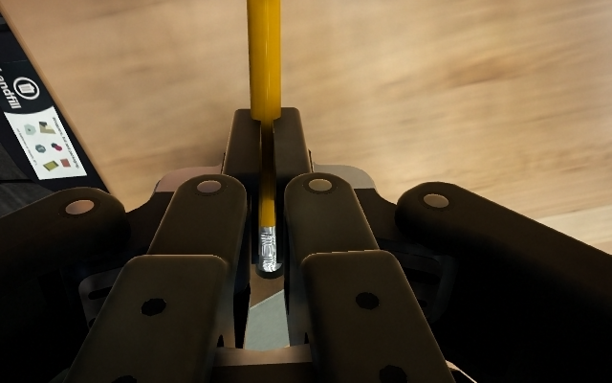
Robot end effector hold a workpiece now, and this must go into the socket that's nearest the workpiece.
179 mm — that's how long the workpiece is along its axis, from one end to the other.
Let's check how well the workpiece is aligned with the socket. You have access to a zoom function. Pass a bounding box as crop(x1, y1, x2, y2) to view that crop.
crop(210, 160, 350, 300)
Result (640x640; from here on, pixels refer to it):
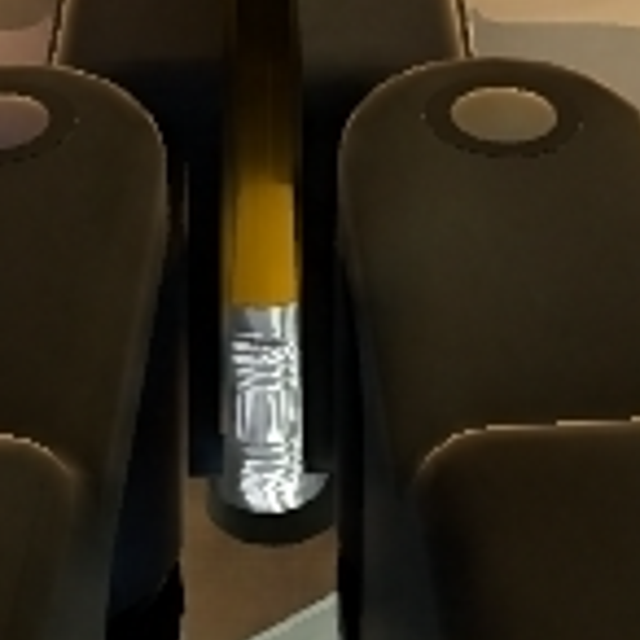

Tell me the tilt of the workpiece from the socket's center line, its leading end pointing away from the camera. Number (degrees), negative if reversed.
-6.4

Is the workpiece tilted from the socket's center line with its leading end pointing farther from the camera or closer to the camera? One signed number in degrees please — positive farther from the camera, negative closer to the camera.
-6.4
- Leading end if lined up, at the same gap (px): (269, 435)

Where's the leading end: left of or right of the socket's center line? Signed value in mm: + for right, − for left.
-0.9

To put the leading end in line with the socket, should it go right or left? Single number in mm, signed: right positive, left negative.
0.9

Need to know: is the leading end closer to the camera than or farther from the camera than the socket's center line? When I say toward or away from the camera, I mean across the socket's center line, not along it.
Closer
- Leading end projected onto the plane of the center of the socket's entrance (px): (279, 528)
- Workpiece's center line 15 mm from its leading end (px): (262, 281)
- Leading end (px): (266, 478)
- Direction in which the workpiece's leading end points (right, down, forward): [-0.03, 0.87, 0.49]
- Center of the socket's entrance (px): (282, 484)

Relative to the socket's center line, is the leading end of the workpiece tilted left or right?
Left

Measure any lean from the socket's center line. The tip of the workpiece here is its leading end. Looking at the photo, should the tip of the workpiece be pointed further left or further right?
It should be pointed further right.
